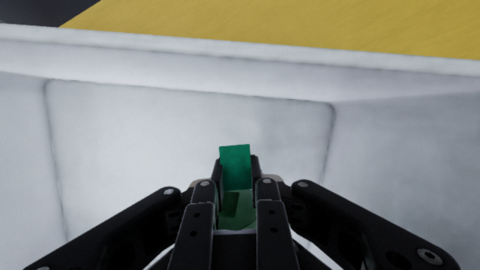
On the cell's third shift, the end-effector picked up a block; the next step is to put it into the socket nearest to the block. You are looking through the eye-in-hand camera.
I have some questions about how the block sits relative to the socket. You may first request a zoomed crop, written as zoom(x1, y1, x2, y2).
zoom(150, 110, 290, 250)
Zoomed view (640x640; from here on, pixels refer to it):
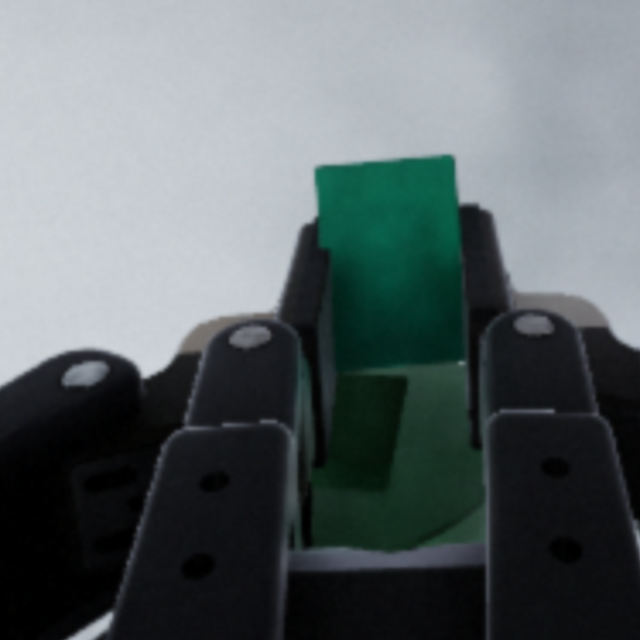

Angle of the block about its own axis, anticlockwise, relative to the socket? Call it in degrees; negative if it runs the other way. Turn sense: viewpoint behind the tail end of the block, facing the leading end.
6

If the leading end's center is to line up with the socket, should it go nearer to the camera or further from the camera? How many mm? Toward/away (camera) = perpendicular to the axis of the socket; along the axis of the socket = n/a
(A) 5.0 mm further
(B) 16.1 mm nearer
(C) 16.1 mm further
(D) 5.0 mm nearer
D

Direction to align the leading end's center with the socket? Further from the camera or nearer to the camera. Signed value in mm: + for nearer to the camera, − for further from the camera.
5.0

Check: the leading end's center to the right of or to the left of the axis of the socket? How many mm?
13.7 mm right

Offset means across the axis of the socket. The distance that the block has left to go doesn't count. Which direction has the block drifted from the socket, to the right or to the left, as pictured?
It has drifted to the right.

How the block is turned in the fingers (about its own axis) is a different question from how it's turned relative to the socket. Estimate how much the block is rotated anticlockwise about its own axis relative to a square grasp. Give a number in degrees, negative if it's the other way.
-1

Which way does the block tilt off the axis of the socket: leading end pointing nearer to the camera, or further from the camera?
Nearer

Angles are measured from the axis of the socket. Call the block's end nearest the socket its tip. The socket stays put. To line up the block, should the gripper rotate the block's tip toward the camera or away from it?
Rotate the tip 17° away from the camera.
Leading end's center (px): (403, 346)
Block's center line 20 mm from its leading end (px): (393, 232)
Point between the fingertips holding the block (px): (398, 271)
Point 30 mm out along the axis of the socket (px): (321, 258)
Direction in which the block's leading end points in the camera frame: [0.09, 0.99, -0.07]
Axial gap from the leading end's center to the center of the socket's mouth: 11.2 mm
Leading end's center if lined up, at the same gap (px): (324, 363)
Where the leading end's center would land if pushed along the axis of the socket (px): (403, 404)
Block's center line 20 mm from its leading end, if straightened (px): (403, 239)
